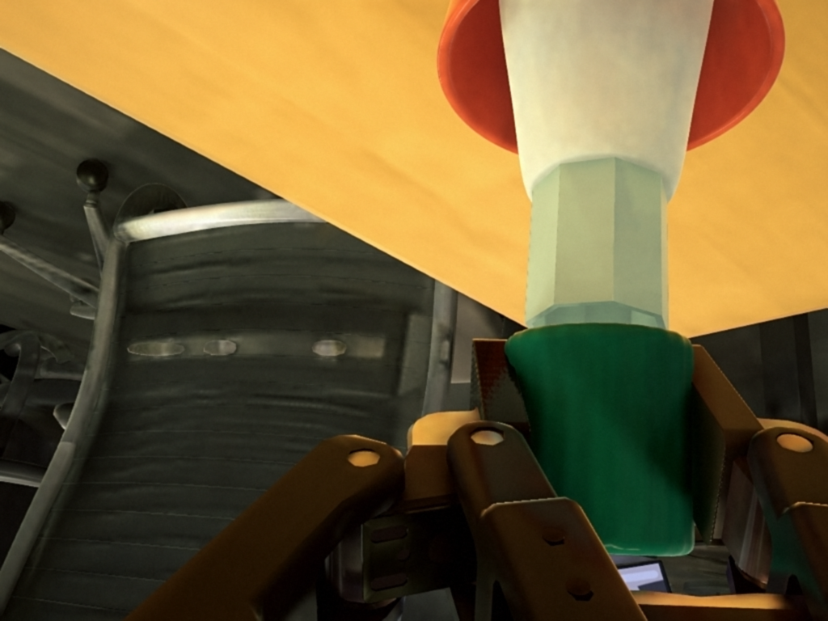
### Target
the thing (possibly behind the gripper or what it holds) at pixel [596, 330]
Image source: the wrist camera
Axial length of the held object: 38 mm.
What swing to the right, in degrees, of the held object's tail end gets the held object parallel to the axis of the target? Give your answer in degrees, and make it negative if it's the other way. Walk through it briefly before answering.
Leading end at x=596, y=339
30 mm back along its center line: x=596, y=502
If it were straight, that would be at x=594, y=498
The difference has a component of 2.7 px to the right
At about 5.76 px/mm, that's 2.7 / 5.76 = 0.5 mm
Its tail end leans asin(0.5 / 30) = 1° that way, so its leading end points to the left
=> -1
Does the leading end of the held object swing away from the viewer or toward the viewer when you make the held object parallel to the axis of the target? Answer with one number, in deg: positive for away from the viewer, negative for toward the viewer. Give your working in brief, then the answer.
If it were straight, the held object would be seen about 68° from end-on
It's seen about 79° from end-on
Its tail end leans 79 - 68 = 11° away from the viewer, so its leading end points toward the viewer
=> 11
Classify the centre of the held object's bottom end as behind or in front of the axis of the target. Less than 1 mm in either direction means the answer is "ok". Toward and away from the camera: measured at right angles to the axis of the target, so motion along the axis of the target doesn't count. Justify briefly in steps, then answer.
Leading end at x=596, y=339, target at x=596, y=330
Gap along the axis ≈ 6.4 mm
Pushed straight on, it lands at x=597, y=309
Its miss has a component of 21.4 px toward the viewer
Scale that way ≈ 2.02 px/mm
Offset = 21.4 / 2.02 = 10.6 mm
=> In front
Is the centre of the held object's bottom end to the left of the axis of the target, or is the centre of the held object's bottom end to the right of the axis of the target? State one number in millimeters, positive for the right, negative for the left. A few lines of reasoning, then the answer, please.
Leading end at x=596, y=339, target at x=596, y=330
Gap along the axis ≈ 6.4 mm
Pushed straight on, it lands at x=597, y=309
Its miss has a component of 0.6 px to the right
Scale that way ≈ 5.18 px/mm
Offset = 0.6 / 5.18 = 0.1 mm
=> 0.1
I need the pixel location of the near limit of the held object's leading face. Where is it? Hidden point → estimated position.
x=597, y=319
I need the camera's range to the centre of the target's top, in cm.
17.6 cm
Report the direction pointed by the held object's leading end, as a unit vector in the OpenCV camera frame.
[0.05, -0.97, 0.22]
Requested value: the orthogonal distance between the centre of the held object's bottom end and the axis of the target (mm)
10.6 mm
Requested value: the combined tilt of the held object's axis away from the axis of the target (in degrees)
11 degrees
